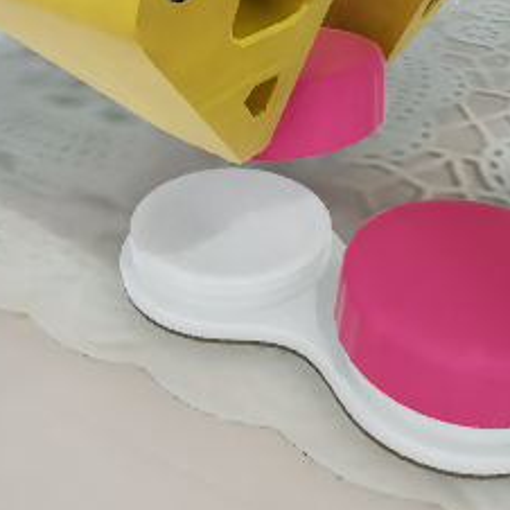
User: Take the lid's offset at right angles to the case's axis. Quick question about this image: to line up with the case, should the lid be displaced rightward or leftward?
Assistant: It should be displaced leftward.

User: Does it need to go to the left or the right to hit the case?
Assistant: left

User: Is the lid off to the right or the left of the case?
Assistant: It's off to the right.

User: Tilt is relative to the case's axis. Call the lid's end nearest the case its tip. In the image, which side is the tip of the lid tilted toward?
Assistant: Right

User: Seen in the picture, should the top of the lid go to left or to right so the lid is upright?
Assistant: right

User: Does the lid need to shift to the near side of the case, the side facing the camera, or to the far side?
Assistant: near

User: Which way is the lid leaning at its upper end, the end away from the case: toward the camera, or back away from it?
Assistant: Back away from it

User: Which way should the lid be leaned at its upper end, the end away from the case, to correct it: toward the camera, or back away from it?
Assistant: Toward the camera

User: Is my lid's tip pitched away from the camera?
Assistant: No.
